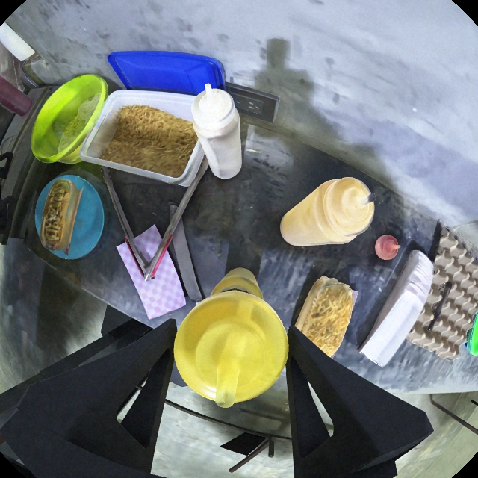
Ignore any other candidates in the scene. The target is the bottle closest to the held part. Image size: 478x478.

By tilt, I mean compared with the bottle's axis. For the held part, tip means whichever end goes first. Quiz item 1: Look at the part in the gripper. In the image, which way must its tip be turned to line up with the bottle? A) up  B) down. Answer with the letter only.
A

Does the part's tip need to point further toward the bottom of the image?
No

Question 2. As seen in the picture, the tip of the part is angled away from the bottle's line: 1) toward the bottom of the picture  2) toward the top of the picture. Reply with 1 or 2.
1

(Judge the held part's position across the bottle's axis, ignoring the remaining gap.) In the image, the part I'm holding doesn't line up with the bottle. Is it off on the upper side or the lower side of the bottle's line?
upper

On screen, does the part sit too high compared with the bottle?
Yes

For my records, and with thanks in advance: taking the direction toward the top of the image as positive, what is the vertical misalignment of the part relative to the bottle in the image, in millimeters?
+14.4 mm

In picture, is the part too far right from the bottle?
Yes

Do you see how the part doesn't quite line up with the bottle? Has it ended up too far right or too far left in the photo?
It's ended up too far right.

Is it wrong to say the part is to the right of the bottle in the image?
No
